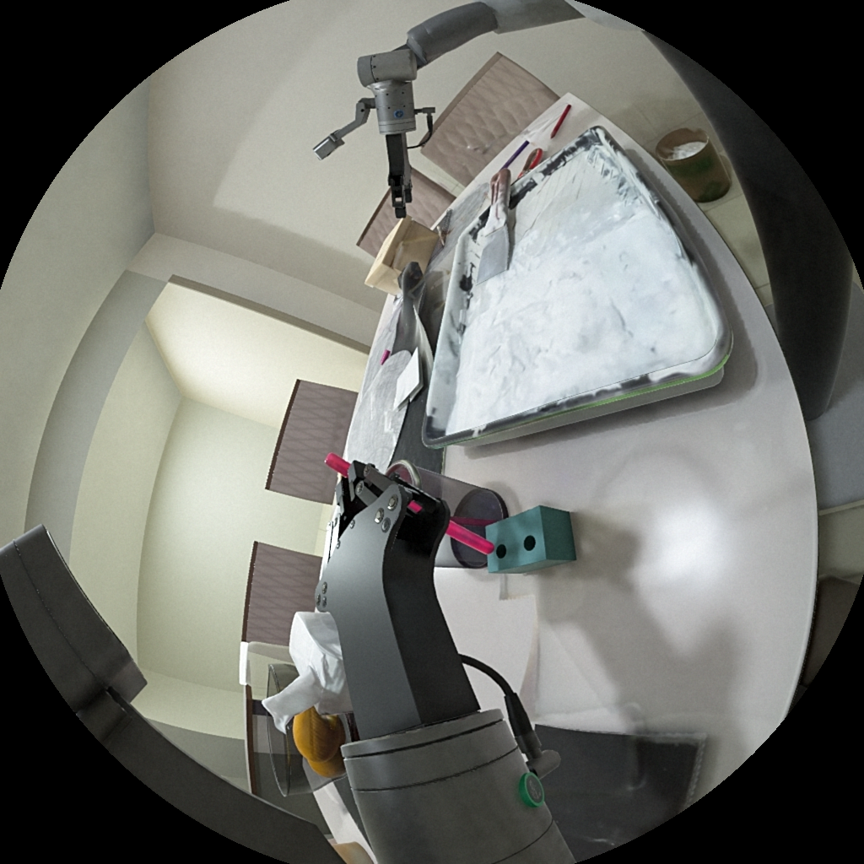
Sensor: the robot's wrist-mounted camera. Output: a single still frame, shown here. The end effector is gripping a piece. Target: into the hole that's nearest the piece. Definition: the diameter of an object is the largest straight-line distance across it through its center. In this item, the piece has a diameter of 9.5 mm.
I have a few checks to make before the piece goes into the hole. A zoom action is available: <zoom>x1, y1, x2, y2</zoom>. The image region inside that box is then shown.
<zoom>440, 490, 540, 590</zoom>
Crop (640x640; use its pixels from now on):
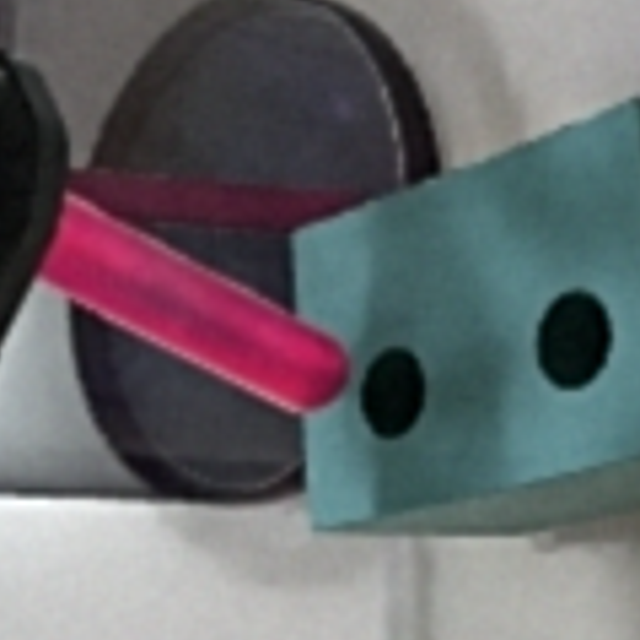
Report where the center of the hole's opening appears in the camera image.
x=392, y=393
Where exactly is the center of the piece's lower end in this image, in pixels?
x=329, y=381
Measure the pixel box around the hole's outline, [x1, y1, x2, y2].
[359, 346, 426, 439]
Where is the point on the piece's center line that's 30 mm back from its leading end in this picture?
x=125, y=275
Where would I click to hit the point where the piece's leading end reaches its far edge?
x=307, y=380
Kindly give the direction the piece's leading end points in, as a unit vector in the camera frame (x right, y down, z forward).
[0.82, 0.53, 0.23]
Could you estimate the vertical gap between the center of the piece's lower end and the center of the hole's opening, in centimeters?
0.74 cm
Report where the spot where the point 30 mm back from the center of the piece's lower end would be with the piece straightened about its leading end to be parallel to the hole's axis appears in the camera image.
x=122, y=358
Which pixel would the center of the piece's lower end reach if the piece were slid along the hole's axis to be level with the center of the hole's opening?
x=375, y=385
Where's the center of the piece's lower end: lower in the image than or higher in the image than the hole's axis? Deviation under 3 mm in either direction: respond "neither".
neither
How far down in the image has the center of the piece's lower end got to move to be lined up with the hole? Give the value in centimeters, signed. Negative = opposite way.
0.07
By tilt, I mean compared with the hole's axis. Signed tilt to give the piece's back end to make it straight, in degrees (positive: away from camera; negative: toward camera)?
-8°
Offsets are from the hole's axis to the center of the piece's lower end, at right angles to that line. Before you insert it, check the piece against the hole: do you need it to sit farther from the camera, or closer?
Closer
